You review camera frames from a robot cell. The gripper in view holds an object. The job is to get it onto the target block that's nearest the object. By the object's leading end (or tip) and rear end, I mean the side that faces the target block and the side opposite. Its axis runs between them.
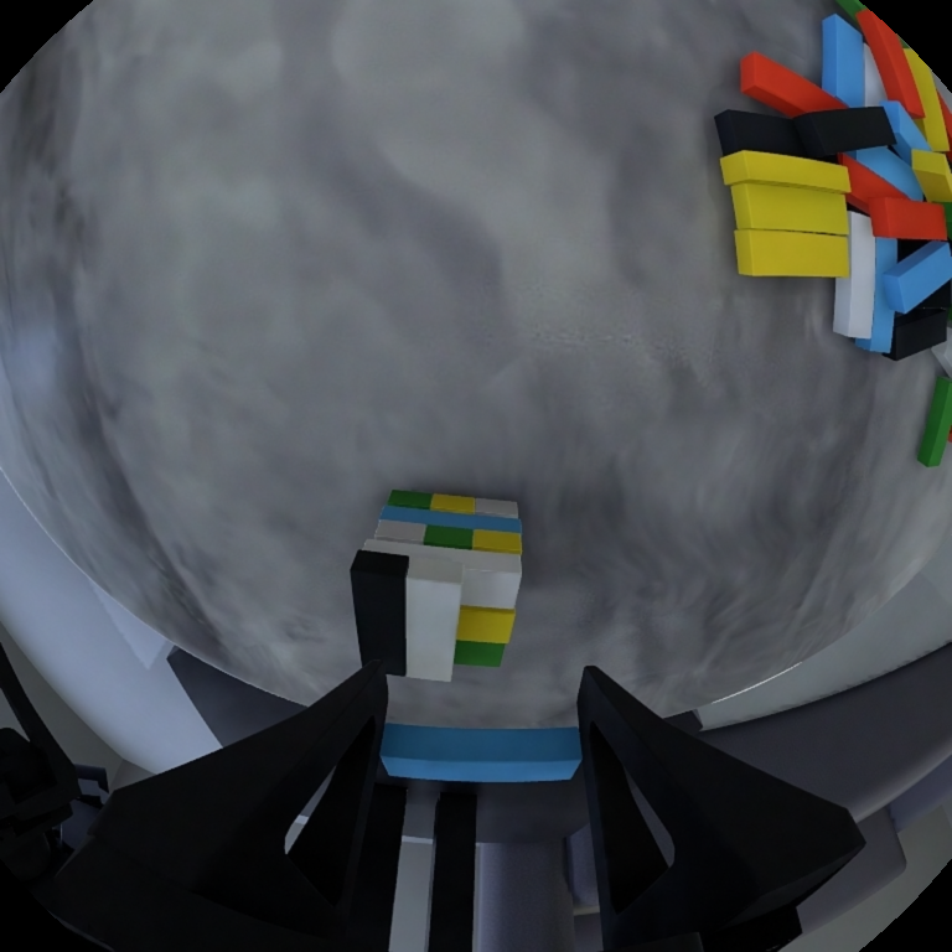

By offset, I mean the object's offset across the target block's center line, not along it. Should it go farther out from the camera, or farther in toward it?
Farther out from the camera, 2.0 mm.
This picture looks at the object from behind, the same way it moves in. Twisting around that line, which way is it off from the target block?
Counterclockwise.
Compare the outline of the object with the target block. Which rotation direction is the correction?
Clockwise
